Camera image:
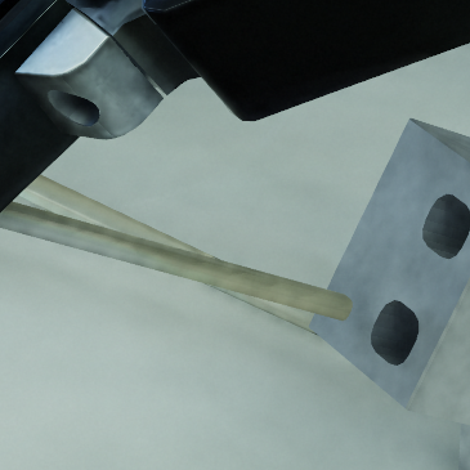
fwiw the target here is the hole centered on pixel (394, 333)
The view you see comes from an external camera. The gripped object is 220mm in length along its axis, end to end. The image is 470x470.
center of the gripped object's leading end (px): (342, 307)
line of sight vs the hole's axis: 48°
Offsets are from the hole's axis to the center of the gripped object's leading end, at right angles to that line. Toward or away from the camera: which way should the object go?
Toward the camera
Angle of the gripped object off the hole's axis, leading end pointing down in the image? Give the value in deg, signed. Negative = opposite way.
1
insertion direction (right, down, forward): [0.73, 0.22, 0.65]
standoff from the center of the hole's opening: 0.0064 m
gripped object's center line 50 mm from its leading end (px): (116, 244)
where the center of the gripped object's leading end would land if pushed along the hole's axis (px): (369, 314)
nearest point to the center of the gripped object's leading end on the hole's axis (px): (367, 326)
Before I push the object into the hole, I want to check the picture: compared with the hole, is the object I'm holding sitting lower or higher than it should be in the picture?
higher
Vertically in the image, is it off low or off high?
High
